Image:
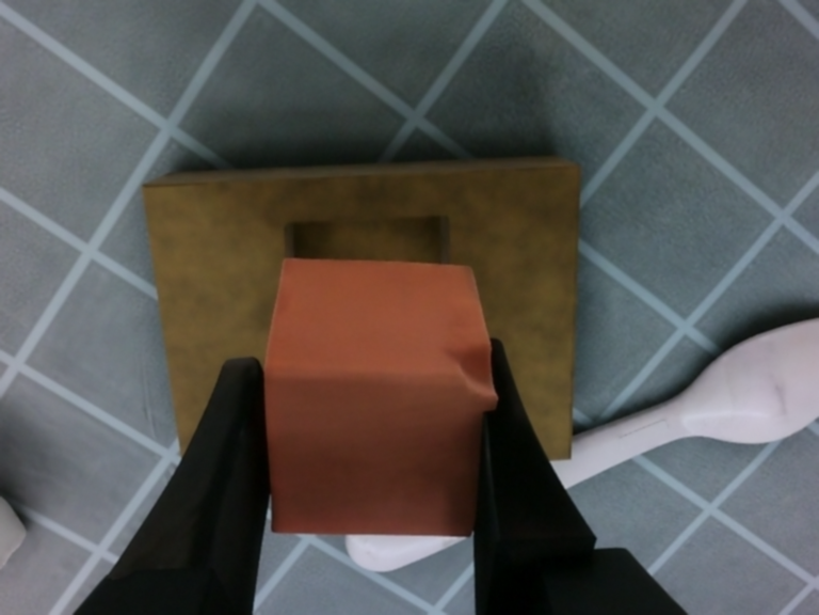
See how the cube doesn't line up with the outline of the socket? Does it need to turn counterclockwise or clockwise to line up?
counterclockwise
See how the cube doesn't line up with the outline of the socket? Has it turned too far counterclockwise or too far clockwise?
clockwise
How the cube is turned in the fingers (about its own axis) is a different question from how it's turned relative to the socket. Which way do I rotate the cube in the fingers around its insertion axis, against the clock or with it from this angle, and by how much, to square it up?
Against the clock, 6°
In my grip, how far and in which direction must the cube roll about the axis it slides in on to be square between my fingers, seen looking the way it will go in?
6° counterclockwise
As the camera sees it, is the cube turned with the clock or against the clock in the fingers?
with
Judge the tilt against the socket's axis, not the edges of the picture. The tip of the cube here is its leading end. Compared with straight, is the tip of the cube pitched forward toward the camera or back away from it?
The tip is pitched forward toward the camera.
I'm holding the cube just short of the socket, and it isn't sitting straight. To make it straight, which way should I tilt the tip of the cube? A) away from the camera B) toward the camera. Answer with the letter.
A
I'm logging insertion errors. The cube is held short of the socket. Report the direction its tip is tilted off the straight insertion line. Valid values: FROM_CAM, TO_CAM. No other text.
TO_CAM
